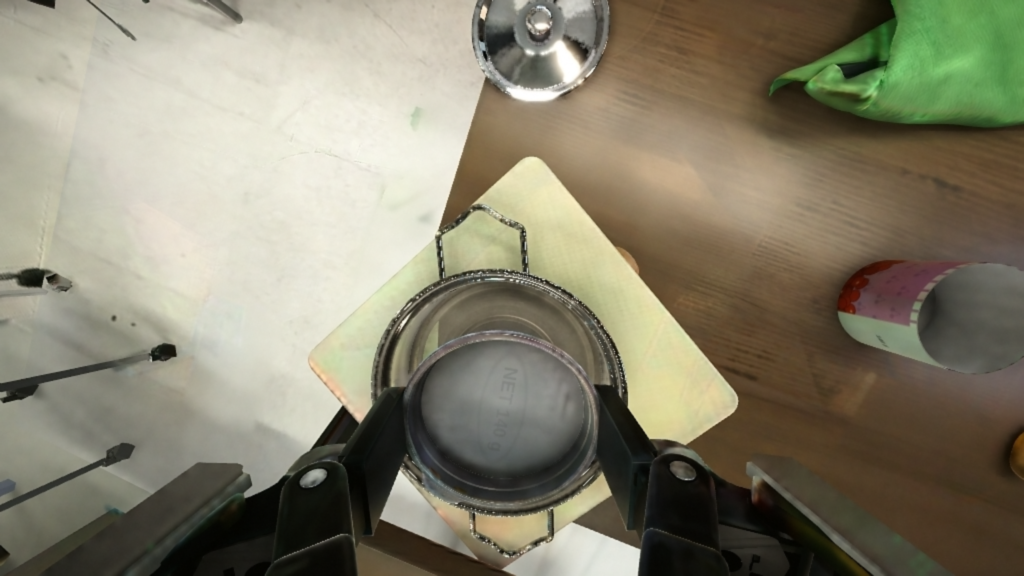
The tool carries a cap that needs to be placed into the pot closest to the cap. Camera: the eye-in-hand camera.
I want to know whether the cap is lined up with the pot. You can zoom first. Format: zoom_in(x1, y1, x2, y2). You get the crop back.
zoom_in(260, 106, 730, 576)
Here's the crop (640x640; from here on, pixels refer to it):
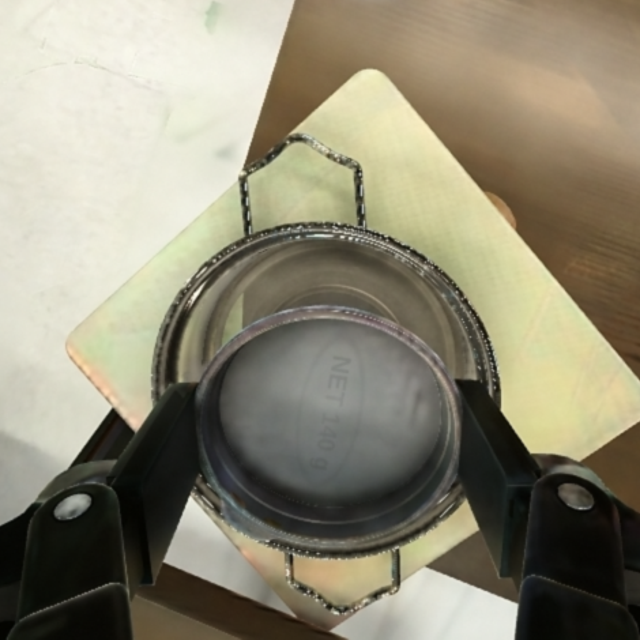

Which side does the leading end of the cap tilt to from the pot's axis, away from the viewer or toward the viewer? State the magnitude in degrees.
toward, 7°

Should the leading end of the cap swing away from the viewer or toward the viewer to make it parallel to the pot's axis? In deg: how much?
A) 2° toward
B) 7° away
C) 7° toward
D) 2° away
B

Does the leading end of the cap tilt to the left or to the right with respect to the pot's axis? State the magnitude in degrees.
left, 6°

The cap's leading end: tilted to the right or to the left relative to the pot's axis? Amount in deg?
left, 6°

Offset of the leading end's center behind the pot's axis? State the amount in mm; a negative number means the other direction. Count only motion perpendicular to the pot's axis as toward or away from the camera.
-1.4

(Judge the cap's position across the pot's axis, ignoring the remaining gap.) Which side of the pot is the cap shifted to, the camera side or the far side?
The camera side, 1.4 mm.

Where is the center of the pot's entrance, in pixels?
(318, 397)

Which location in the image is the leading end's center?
(329, 414)

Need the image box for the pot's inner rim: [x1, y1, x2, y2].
[157, 228, 493, 554]

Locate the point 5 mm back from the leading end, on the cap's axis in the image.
(328, 426)

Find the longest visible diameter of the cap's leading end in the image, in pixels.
226 px

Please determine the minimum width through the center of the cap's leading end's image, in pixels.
197 px

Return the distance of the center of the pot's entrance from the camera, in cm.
13.6 cm

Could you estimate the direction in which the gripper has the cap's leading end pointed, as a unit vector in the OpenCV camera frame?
[0.04, -0.25, 0.97]

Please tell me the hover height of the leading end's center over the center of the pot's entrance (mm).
10.0 mm

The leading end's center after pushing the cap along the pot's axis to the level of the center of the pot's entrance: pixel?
(334, 397)
